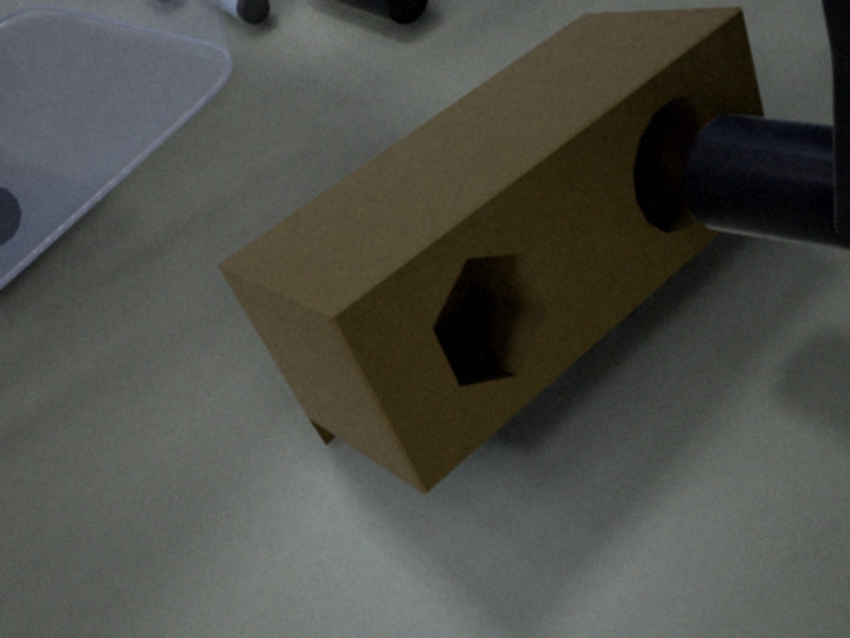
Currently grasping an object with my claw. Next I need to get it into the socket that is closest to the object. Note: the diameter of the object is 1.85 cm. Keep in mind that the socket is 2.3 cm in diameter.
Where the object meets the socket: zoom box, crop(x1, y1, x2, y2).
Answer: crop(540, 20, 850, 330)
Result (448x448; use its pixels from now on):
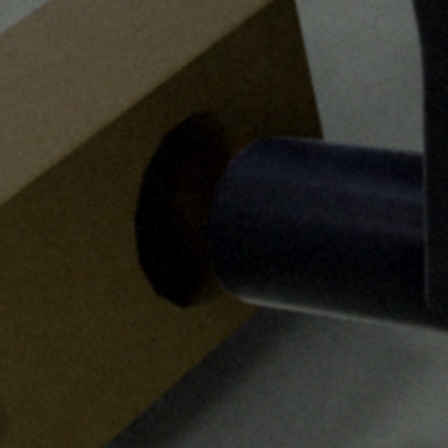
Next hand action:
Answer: It's lined up and straight, so guide it straight in.
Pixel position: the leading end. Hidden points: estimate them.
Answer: (260, 219)
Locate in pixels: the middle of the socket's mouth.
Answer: (202, 210)
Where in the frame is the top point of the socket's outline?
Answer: (220, 109)
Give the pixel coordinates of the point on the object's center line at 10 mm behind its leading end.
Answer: (338, 230)
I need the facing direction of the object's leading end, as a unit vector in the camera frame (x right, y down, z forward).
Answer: [-0.57, -0.24, 0.79]
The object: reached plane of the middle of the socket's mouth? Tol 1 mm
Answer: no
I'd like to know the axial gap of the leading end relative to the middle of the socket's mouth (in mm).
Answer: 8.3 mm
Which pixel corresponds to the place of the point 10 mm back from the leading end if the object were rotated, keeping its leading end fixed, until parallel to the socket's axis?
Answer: (338, 229)
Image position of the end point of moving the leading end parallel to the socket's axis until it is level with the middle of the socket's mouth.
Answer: (201, 212)
